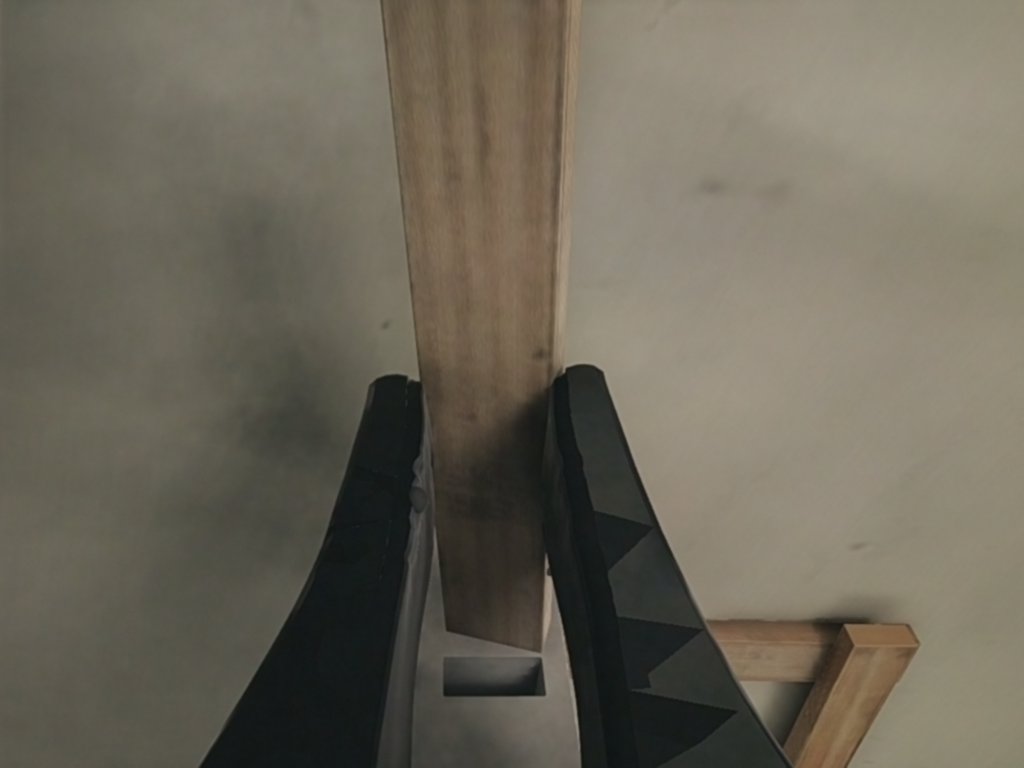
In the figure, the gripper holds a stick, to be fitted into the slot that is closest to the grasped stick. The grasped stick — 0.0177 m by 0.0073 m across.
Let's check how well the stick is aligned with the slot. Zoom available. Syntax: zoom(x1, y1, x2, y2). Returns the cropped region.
zoom(240, 218, 790, 768)
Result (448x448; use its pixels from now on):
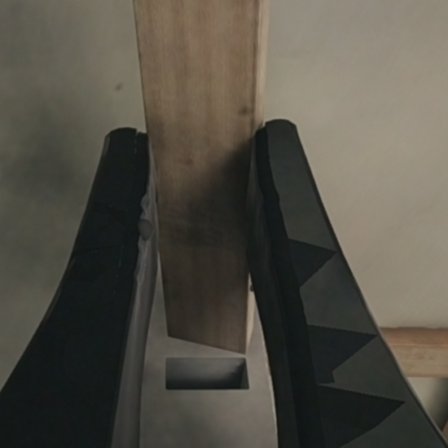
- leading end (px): (210, 332)
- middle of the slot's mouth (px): (206, 373)
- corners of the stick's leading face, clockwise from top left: (177, 310), (253, 326), (246, 355), (167, 337)
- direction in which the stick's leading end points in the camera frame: [0.00, 0.75, 0.66]
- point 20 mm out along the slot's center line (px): (214, 315)
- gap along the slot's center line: 14 mm
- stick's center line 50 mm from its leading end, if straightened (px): (235, 146)
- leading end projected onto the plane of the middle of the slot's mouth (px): (205, 373)

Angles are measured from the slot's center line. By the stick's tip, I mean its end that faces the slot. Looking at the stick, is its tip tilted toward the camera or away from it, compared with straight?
away

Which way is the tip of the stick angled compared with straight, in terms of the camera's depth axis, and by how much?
Away from the camera, 8°

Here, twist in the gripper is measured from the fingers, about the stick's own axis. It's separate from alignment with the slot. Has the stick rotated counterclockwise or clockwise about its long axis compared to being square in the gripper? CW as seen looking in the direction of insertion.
clockwise

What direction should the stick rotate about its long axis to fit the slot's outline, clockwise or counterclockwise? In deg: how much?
counterclockwise, 18°

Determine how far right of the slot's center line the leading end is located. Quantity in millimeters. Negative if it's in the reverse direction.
0

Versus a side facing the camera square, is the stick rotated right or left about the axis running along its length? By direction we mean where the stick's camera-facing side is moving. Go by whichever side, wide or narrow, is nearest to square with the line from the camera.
left

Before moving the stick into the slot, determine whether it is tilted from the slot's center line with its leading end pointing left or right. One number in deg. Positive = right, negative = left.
5

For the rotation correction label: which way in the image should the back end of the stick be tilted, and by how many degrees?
Right, 5°
